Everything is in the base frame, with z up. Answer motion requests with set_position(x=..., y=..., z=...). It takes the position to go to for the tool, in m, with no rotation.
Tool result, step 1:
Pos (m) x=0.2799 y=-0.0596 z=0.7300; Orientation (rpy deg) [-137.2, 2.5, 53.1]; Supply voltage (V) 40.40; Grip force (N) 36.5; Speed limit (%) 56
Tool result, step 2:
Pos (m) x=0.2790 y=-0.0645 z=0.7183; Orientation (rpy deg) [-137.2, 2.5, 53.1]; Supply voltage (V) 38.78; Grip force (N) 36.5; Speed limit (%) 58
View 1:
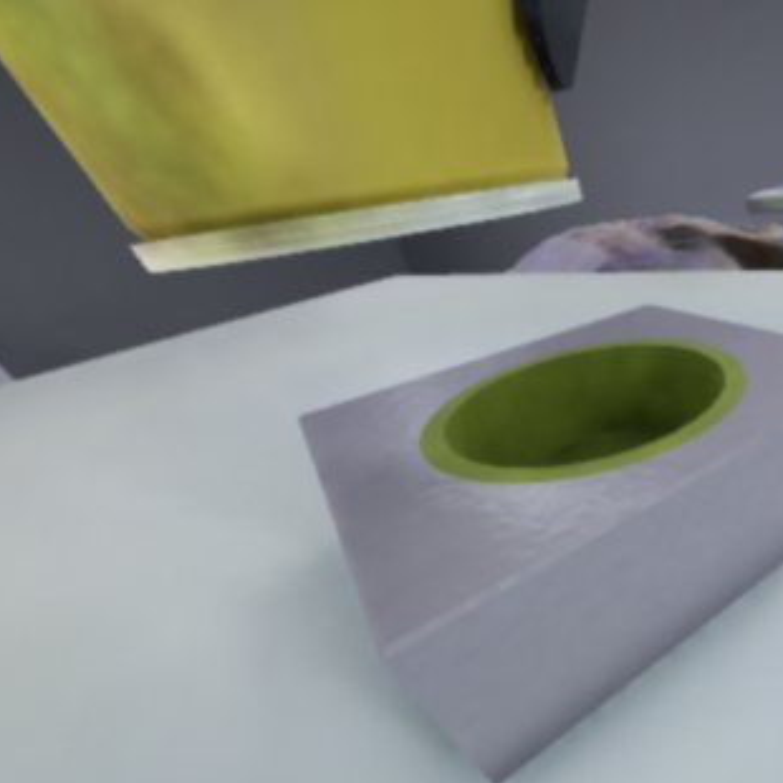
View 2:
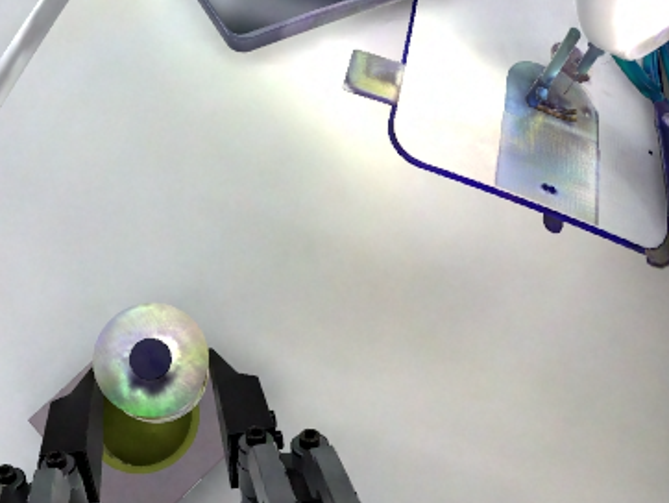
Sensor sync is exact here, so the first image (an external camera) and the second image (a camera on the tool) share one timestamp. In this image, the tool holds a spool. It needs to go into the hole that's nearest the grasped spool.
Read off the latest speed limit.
58%

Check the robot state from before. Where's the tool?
x=0.2790 y=-0.0645 z=0.7183

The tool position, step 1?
x=0.2799 y=-0.0596 z=0.7300
